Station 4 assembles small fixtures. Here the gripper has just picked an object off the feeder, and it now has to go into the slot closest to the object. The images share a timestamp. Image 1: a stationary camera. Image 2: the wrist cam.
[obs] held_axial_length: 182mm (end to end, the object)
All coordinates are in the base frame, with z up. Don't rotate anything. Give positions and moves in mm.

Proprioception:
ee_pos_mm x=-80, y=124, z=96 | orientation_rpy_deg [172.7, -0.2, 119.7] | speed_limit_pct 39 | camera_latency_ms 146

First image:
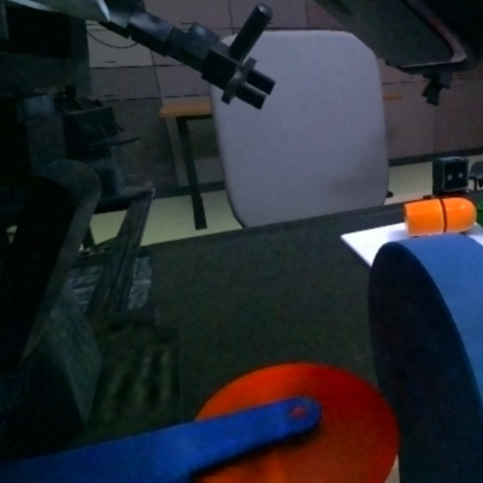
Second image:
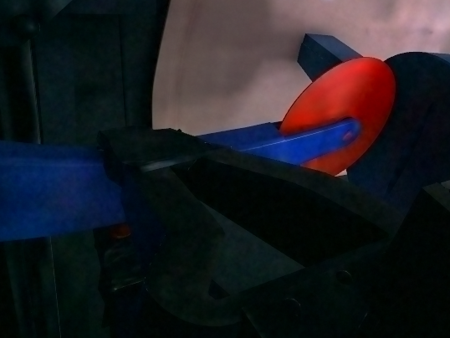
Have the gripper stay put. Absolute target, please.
x=-80, y=124, z=96
